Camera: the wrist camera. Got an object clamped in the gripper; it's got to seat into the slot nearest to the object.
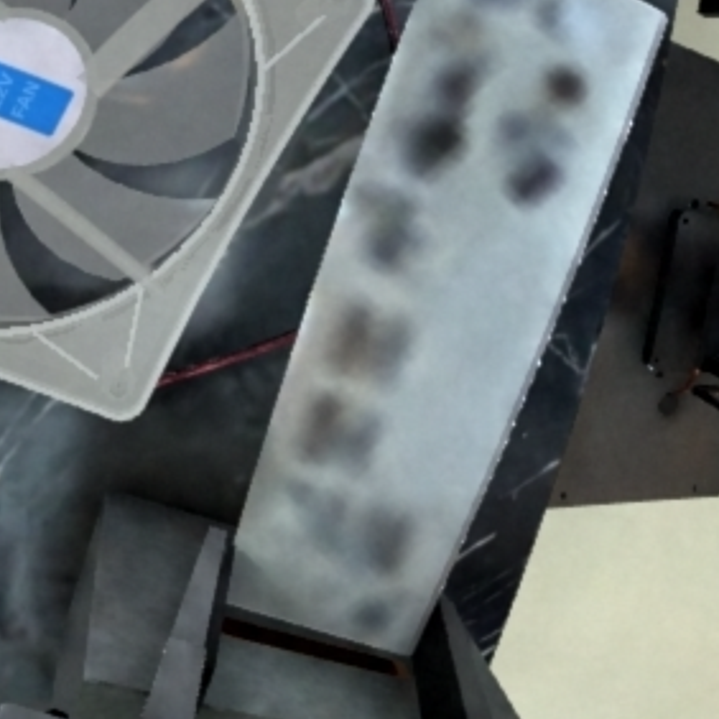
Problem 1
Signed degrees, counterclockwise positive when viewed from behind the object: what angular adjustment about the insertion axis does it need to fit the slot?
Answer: +15
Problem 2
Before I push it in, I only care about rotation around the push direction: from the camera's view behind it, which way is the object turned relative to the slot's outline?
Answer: Clockwise
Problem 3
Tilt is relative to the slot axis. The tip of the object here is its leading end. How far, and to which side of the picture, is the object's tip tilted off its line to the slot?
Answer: 7° to the right
